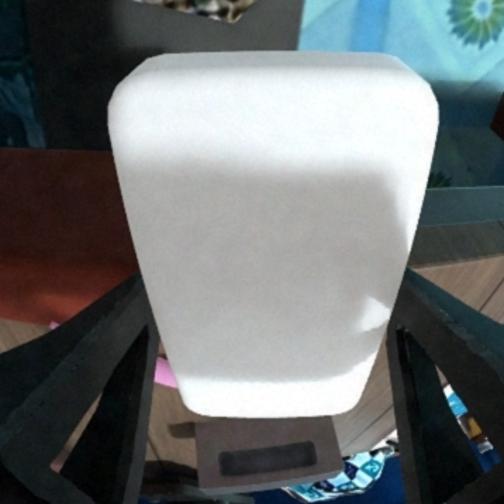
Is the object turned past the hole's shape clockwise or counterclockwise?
clockwise
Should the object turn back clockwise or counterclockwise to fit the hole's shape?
counterclockwise
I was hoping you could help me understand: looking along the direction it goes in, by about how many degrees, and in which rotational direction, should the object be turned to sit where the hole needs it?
8° counterclockwise
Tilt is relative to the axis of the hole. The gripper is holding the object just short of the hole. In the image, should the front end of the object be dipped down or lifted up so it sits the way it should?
up
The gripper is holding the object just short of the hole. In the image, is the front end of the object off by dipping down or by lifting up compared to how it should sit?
down
